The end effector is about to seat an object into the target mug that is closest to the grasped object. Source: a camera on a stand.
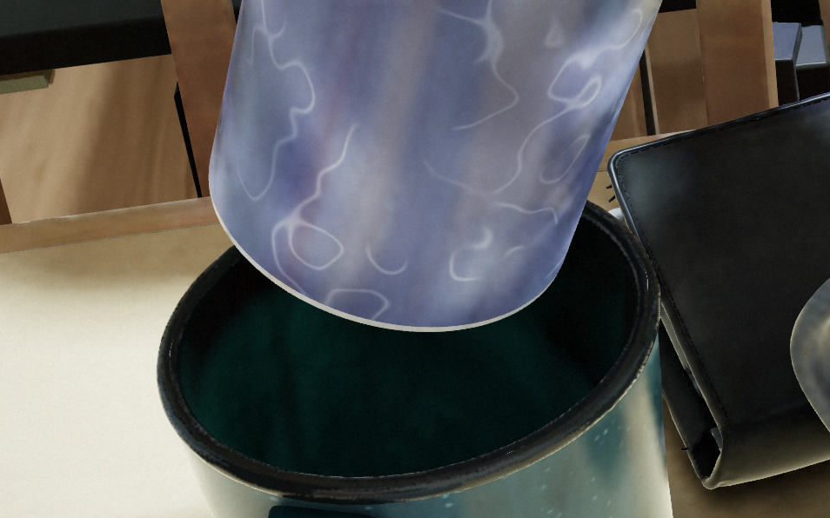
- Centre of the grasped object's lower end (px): [389, 202]
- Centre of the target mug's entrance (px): [403, 317]
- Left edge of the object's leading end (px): [208, 193]
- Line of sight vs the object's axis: 49.6 deg
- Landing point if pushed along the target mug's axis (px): [404, 269]
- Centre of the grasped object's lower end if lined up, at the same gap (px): [387, 250]
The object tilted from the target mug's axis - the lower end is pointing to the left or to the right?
Left
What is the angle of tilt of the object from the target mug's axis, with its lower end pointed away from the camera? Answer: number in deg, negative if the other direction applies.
9.8
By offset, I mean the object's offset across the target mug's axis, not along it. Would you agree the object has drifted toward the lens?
No
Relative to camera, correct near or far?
Near
